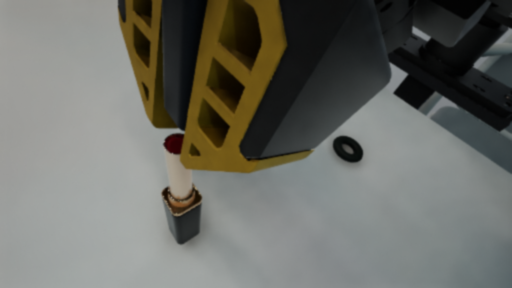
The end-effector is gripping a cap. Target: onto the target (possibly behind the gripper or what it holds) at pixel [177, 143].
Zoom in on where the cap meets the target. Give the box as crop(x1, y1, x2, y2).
crop(130, 10, 330, 210)
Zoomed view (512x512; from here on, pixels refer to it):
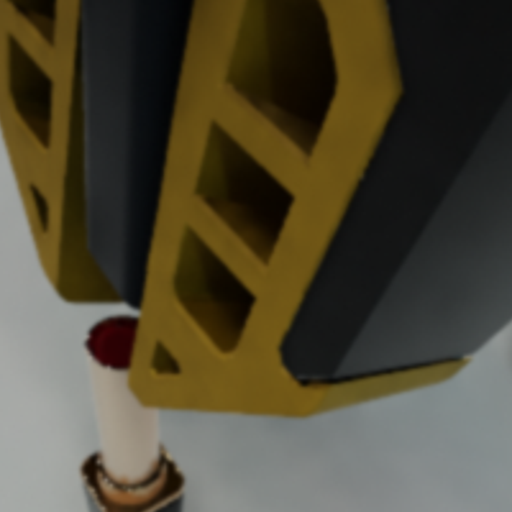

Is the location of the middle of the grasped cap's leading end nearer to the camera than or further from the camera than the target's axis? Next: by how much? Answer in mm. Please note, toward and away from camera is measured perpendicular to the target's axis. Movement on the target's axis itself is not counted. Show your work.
Leading end at x=160, y=259, target at x=121, y=341
Gap along the axis ≈ 8.6 mm
Pushed straight on, it lands at x=160, y=303
Its miss has a component of 36.8 px further from the camera
Scale that way ≈ 5.71 px/mm
Offset = 36.8 / 5.71 = 6.4 mm
Answer: Further, 6.4 mm

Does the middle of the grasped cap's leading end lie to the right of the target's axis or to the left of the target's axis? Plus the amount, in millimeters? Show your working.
Leading end at x=160, y=259, target at x=121, y=341
Gap along the axis ≈ 8.6 mm
Pushed straight on, it lands at x=160, y=303
Its miss has a component of 40.2 px to the right
Scale that way ≈ 7.71 px/mm
Offset = 40.2 / 7.71 = 5.2 mm
Answer: Right, 5.2 mm

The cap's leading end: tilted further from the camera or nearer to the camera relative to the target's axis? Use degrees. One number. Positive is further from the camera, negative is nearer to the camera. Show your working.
Leading end at x=160, y=259
30 mm back along its center line: x=183, y=26
If it were straight, that would be at x=159, y=25
The difference has a component of 2.5 px further from the camera
At about 5.4 px/mm, that's 2.5 / 5.4 = 0.5 mm
Its rear end leans asin(0.5 / 30) = 1° that way, so its leading end points nearer to the camera
Answer: -1

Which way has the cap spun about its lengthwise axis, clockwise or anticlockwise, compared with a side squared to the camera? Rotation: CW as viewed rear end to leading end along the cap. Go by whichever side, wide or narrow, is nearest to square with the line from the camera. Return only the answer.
Anticlockwise

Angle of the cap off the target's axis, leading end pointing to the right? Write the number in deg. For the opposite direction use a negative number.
-4

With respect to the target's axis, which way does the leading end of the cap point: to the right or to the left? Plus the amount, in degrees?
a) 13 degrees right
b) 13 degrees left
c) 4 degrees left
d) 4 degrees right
c
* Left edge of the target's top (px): x=83, y=342
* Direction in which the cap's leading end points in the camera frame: [-0.26, 0.62, 0.74]
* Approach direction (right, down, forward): [-0.20, 0.61, 0.77]
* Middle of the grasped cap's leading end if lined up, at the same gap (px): x=118, y=297
